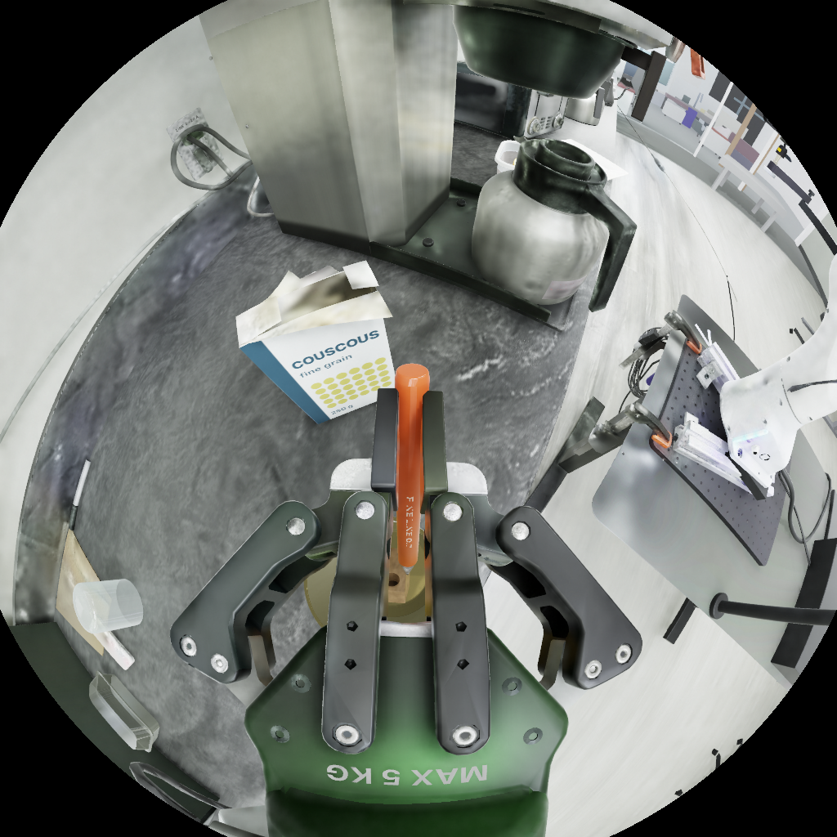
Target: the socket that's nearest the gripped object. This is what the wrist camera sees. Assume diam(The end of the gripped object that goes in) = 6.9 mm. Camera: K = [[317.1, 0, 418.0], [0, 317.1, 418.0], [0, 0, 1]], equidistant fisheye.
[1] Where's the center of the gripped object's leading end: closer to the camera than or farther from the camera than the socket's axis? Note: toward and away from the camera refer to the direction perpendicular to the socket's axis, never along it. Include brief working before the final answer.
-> Leading end at [407, 574], socket at [391, 579]
Gap along the axis ≈ 23.2 mm
Pushed straight in, it lands at [407, 589]
Its miss has a component of 10.8 px closer to the camera
Scale that way ≈ 1.15 px/mm
Offset = 10.8 / 1.15 = 9.4 mm
So: Closer
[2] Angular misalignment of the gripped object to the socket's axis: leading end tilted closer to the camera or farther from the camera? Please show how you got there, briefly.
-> Leading end at [407, 574]
50 mm back along its center line: [408, 535]
If it were straight, that would be at [407, 528]
The difference has a component of 6.1 px closer to the camera
At about 1.41 px/mm, that's 6.1 / 1.41 = 4.3 mm
Its back end leans asin(4.3 / 50) = 5° that way, so its leading end points farther from the camera
So: Farther
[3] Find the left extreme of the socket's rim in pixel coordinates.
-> [383, 579]
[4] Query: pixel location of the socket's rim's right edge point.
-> [399, 579]
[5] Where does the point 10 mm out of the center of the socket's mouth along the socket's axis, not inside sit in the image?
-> [391, 572]
